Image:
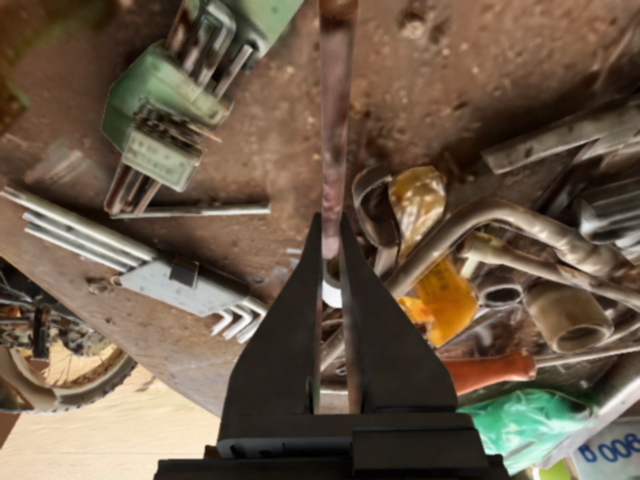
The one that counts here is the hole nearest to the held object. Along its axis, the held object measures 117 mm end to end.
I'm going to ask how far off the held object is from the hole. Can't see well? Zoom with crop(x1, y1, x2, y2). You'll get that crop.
crop(290, 210, 400, 320)
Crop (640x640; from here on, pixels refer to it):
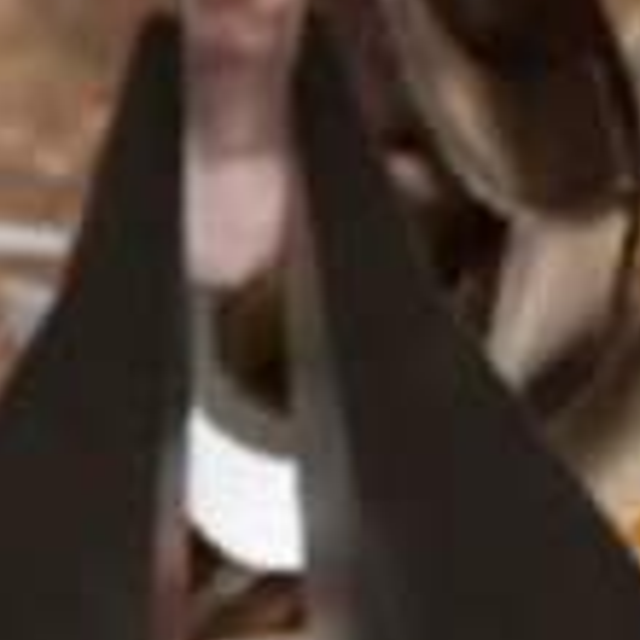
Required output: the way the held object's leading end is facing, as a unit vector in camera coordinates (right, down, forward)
[0.01, 0.42, 0.91]
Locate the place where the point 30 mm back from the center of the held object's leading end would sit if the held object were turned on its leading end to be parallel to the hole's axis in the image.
[236, 110]
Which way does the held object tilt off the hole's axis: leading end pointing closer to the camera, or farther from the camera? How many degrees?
closer, 4.1 degrees
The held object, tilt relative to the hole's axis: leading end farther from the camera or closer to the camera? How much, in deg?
closer, 4.1 degrees
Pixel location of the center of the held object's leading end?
[230, 252]
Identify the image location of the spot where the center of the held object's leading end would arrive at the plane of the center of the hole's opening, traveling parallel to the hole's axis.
[229, 270]
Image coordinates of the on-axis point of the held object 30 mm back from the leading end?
[236, 81]
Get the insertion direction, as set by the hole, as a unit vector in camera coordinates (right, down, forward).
[0.01, 0.36, 0.93]
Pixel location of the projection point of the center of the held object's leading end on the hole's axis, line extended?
[309, 313]
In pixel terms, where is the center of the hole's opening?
[307, 330]
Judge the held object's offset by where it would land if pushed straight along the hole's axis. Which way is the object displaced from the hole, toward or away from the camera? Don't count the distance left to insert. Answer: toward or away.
away
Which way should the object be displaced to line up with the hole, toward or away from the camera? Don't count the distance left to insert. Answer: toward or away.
toward
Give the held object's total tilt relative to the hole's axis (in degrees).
4.1 degrees
